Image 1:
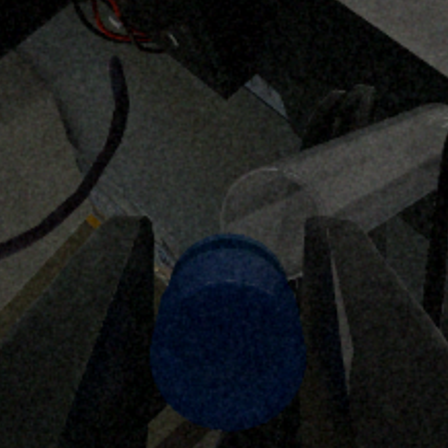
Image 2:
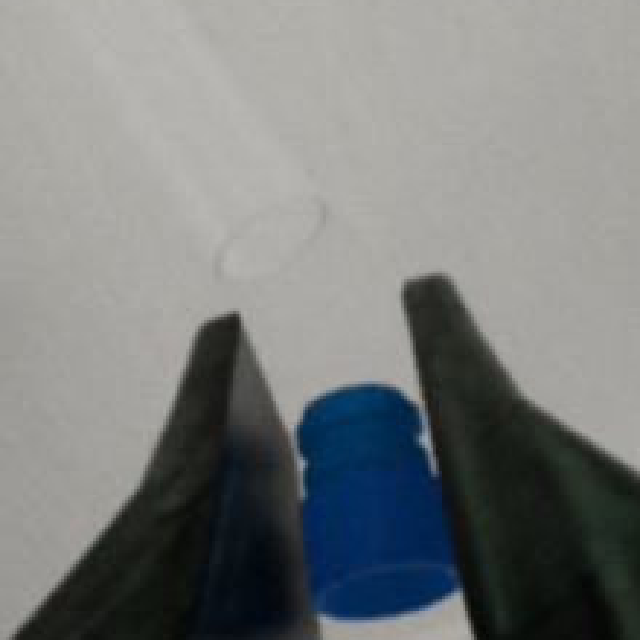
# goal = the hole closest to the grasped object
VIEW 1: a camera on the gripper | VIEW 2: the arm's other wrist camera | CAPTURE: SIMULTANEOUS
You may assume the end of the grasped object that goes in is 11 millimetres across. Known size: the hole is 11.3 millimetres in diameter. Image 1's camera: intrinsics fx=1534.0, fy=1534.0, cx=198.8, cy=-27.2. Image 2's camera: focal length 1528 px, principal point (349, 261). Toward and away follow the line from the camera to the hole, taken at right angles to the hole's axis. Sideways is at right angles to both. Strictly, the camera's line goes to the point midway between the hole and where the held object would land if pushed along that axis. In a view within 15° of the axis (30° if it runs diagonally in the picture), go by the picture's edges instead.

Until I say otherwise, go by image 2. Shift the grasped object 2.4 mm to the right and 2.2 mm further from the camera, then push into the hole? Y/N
No. Swing the grasped object's tail end 21.2° to the right and 8.5° further from the camera, pivoting on its leading end. Then make that move, and guide it straight in.
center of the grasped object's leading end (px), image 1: (228, 284)
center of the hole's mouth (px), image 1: (273, 223)
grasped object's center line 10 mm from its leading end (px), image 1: (228, 326)
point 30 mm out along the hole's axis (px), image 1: (156, 282)
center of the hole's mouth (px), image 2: (273, 240)
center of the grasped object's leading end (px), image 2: (354, 409)
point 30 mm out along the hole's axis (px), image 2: (451, 501)
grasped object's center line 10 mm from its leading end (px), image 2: (374, 516)
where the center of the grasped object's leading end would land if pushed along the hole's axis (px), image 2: (245, 246)
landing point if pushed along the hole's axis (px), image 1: (294, 246)
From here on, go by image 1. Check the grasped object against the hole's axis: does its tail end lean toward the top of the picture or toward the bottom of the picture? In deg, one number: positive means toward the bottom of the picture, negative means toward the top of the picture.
17.7
